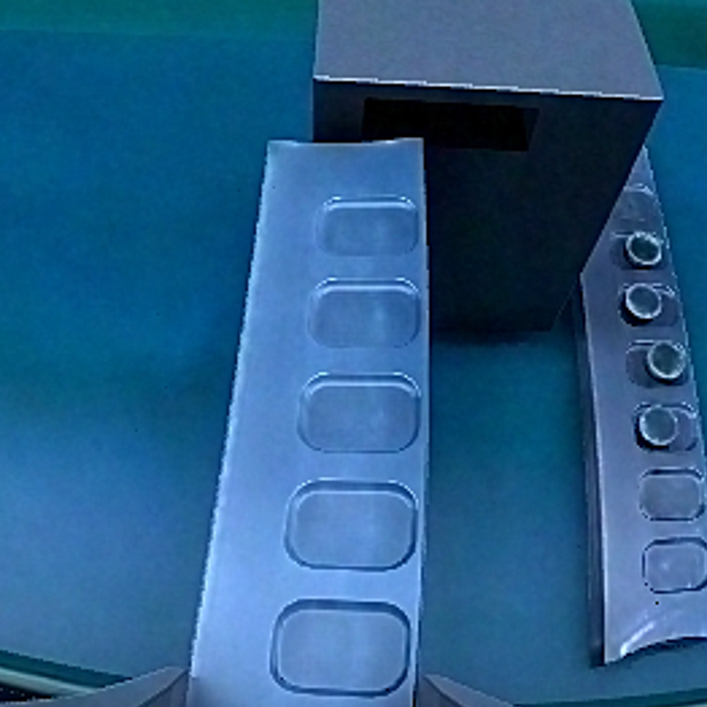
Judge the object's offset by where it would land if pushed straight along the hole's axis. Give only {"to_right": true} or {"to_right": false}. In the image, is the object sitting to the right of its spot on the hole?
{"to_right": false}
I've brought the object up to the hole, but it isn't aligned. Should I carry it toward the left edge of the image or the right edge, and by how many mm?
The right edge, 22.4 mm
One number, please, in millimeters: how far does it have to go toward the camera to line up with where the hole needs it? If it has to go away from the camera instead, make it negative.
+7.7 mm
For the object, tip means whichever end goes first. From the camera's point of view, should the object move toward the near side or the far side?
Toward the near side.
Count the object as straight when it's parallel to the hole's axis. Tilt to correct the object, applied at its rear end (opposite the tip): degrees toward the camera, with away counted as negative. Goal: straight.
-2.4°
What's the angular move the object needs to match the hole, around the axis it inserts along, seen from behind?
6.2 degrees clockwise
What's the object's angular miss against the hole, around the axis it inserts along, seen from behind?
6.2 degrees counterclockwise
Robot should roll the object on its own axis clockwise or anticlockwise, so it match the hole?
clockwise
